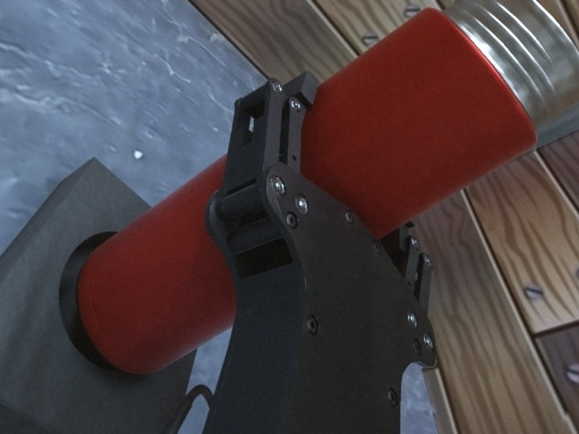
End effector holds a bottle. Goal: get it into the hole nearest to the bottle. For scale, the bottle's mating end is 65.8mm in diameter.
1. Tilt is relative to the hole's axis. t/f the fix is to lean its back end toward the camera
true
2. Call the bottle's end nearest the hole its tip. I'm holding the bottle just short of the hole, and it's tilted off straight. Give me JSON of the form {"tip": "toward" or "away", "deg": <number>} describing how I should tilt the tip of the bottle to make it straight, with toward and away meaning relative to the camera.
{"tip": "away", "deg": 7.0}
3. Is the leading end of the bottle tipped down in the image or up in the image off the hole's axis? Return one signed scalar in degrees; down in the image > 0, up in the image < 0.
5.2
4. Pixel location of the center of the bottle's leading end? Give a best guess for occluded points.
[132, 304]
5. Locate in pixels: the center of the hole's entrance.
[121, 295]
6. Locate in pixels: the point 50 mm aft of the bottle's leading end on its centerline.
[206, 254]
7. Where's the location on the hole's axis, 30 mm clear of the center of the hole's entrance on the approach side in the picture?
[161, 273]
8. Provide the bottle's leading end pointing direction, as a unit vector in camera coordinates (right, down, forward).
[-0.78, 0.58, 0.24]
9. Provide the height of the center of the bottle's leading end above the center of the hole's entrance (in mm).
4.9 mm
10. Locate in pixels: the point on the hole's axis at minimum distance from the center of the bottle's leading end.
[127, 291]
